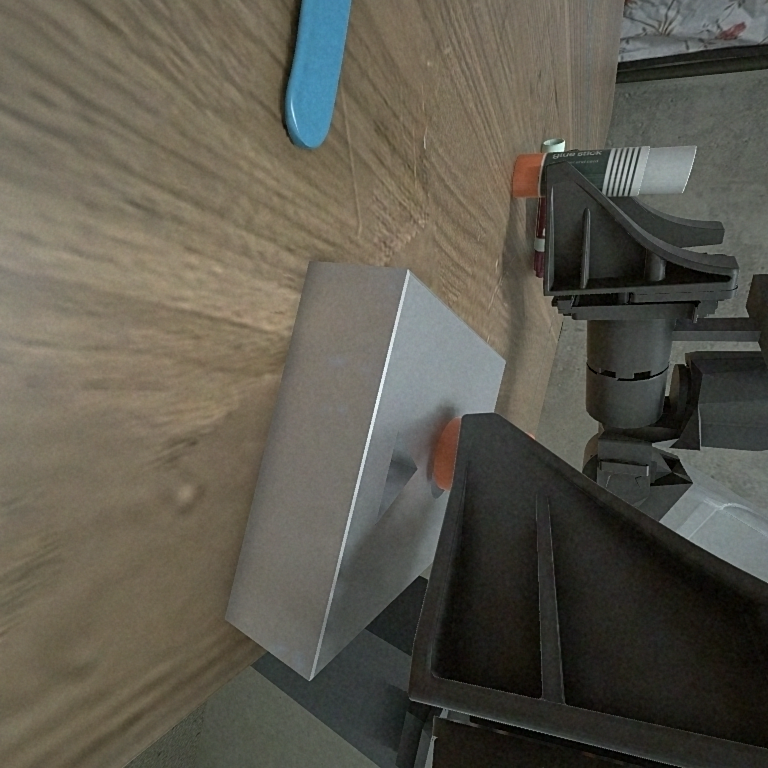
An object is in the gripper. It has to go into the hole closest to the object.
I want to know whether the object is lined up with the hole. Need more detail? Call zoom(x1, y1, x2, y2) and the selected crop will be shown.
zoom(350, 370, 560, 580)
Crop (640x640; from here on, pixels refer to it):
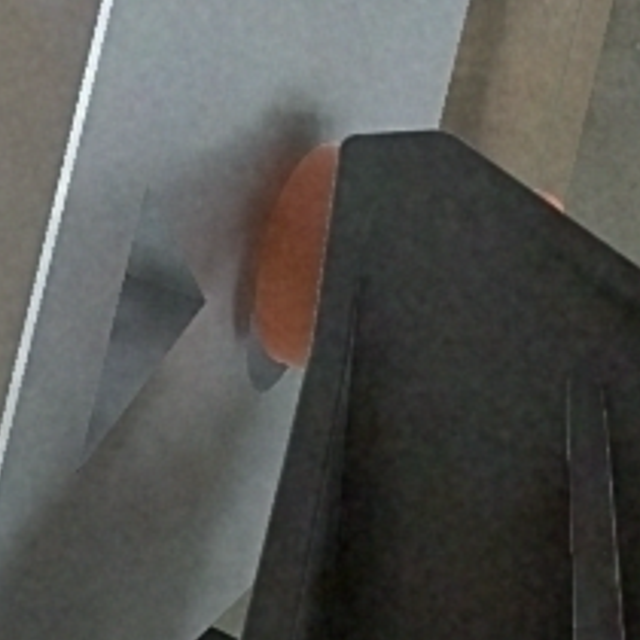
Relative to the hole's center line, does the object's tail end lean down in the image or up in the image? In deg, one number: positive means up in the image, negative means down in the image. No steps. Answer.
1
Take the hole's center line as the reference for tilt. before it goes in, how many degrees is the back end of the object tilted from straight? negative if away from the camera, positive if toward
+8°
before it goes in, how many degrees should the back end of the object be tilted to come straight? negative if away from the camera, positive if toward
-8°
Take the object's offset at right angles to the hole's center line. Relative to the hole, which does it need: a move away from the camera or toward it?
away
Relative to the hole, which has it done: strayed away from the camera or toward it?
toward
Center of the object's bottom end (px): x=310, y=251
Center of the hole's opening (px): x=295, y=276
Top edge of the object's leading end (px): x=339, y=144
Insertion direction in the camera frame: [-0.86, -0.21, 0.46]
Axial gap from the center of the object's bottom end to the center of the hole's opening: 5 mm
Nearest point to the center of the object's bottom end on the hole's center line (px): x=327, y=287
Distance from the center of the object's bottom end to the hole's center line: 14 mm
